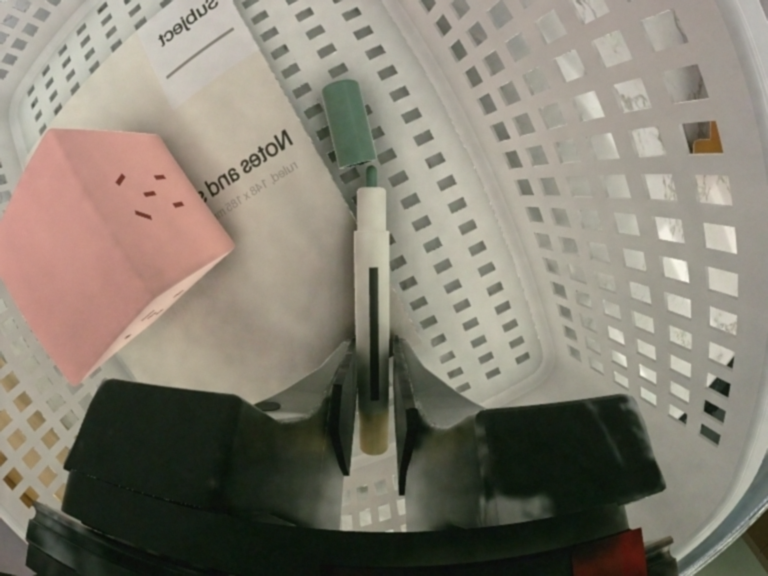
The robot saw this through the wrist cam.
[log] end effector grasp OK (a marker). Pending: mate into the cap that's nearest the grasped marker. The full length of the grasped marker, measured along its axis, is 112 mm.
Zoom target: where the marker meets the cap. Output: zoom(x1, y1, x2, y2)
zoom(320, 130, 450, 260)
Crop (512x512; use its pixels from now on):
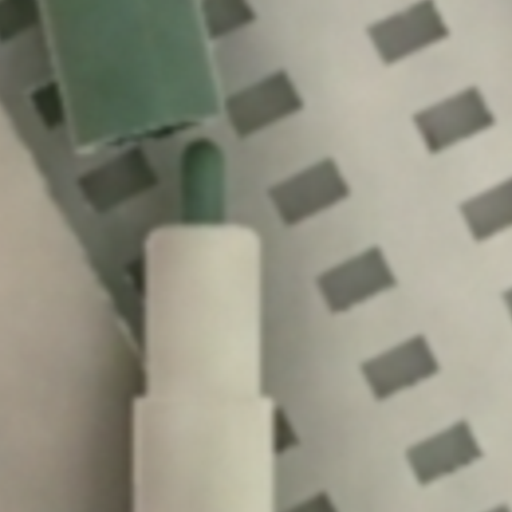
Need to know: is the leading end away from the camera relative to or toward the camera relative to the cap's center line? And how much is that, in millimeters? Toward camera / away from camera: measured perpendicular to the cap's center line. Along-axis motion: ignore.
Unclear from this view: probably between 15.0 mm toward and 4.0 mm away. I'd look again from closer, or from another side.
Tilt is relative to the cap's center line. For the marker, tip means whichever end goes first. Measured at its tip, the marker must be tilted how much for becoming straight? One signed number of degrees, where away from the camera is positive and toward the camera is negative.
-5°
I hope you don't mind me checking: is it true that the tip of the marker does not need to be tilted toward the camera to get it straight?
No
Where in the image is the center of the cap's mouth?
[150, 134]
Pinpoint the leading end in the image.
[202, 139]
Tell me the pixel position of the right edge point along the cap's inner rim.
[207, 120]
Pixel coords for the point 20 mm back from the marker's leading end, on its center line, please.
[203, 363]
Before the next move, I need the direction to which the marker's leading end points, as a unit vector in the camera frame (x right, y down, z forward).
[0.00, -0.98, -0.19]
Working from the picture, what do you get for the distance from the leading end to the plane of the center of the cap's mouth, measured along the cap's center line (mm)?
1.6
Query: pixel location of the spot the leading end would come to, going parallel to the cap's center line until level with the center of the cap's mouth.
[198, 122]
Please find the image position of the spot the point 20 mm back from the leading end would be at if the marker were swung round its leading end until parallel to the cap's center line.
[253, 357]
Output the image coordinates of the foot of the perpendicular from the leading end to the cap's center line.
[154, 151]
